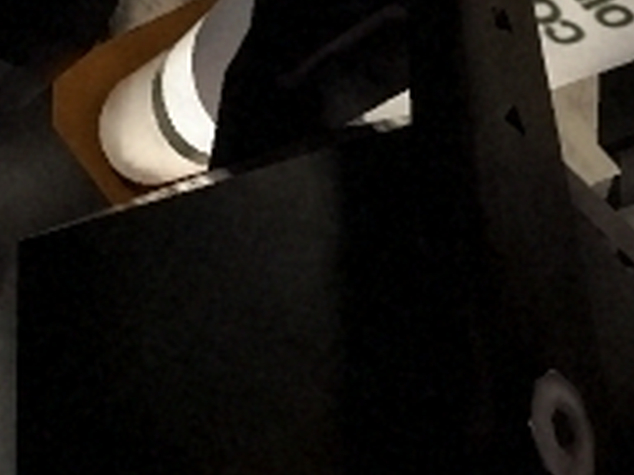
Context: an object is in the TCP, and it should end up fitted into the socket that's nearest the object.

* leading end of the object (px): x=148, y=128
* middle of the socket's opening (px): x=164, y=130
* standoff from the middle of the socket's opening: 0.002 m
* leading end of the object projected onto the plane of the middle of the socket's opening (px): x=144, y=129
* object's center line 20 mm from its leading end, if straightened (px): x=179, y=114
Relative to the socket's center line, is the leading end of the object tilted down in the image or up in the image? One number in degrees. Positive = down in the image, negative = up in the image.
2
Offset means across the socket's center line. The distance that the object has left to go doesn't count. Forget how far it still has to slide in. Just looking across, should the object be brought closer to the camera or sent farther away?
farther away
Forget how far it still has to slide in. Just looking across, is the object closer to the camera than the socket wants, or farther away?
closer
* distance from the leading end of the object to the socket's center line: 0.006 m
